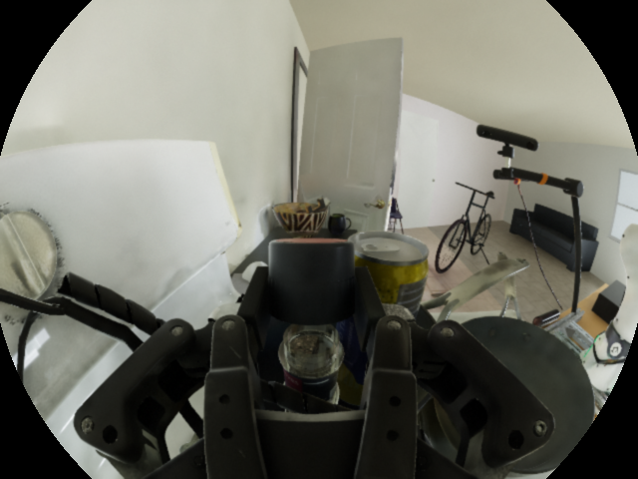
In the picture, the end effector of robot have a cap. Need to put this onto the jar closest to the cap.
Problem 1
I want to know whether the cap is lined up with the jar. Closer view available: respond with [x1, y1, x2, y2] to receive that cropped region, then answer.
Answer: [200, 140, 440, 380]
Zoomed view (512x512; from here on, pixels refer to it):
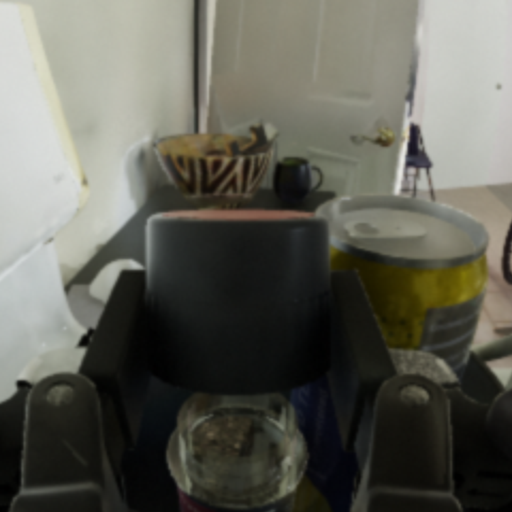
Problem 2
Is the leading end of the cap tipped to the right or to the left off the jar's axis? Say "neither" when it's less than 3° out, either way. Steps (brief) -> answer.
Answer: Leading end at (238, 357)
30 mm back along its center line: (238, 230)
If it were straight, that would be at (239, 241)
The difference has a component of 1.6 px to the left
At about 4.66 px/mm, that's 1.6 / 4.66 = 0.3 mm
Its top leans asin(0.3 / 30) = 1° that way, so its leading end points to the right
Answer: neither
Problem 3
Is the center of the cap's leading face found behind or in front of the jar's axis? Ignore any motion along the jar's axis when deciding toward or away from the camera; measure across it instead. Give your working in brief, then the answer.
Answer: Leading end at (238, 357), jar at (237, 419)
Gap along the axis ≈ 26.4 mm
Pushed straight on, it lands at (237, 434)
Its miss has a component of 14.9 px toward the viewer
Scale that way ≈ 2.55 px/mm
Offset = 14.9 / 2.55 = 5.8 mm
Answer: In front
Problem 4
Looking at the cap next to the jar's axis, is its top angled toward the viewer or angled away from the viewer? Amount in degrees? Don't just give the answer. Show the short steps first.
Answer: If it were straight, the cap would be seen about 53° from end-on
It's seen about 70° from end-on
Its top leans 70 - 53 = 17° away from the viewer, so its leading end points toward the viewer
Answer: Away, 17°
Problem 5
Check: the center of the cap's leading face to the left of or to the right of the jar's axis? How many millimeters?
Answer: Right, 0.1 mm
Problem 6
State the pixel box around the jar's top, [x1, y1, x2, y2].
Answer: [177, 381, 297, 464]
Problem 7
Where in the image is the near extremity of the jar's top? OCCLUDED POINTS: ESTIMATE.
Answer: (237, 464)
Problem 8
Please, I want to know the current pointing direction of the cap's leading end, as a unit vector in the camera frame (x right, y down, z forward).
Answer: [0.00, 1.00, 0.06]
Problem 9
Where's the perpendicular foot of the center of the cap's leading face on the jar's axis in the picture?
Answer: (238, 343)
